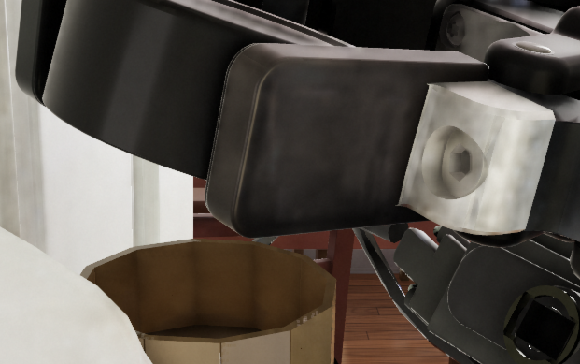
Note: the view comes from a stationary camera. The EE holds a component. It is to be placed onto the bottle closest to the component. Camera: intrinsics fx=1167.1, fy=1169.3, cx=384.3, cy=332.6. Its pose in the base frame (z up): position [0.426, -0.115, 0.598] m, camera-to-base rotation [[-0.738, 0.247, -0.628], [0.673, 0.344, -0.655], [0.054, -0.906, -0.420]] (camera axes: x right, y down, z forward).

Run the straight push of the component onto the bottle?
No. Swing the component's back end 17 degrees left and 5 degrees toward the camera, pivoting on its lower end. Then slide it straight on.
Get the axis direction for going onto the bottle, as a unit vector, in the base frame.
[0.00, 0.00, -1.00]
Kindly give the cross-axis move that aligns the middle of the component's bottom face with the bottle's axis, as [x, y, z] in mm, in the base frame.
[0.0, 0.5, 0.0]
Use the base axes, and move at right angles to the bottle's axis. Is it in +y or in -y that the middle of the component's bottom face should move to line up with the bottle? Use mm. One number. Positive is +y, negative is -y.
1
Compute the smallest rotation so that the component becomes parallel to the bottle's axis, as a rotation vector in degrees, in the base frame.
[5, 17, 0]
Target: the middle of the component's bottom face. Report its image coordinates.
x=202, y=145
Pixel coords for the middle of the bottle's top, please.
x=206, y=284
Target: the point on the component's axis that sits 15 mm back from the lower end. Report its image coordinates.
x=233, y=40
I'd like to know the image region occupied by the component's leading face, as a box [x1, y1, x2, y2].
[42, 91, 352, 204]
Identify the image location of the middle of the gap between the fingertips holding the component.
x=107, y=82
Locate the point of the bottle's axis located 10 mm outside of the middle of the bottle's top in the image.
x=205, y=219
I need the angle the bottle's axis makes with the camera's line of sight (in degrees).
67 degrees
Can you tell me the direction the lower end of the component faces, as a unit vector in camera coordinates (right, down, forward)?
[-0.32, 0.91, 0.28]
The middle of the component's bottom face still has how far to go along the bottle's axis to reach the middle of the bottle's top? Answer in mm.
21 mm
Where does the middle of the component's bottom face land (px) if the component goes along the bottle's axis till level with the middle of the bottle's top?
x=204, y=283
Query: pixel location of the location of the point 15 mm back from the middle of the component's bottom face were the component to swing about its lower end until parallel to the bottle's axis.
x=201, y=36
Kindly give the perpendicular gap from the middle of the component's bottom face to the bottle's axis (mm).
1 mm
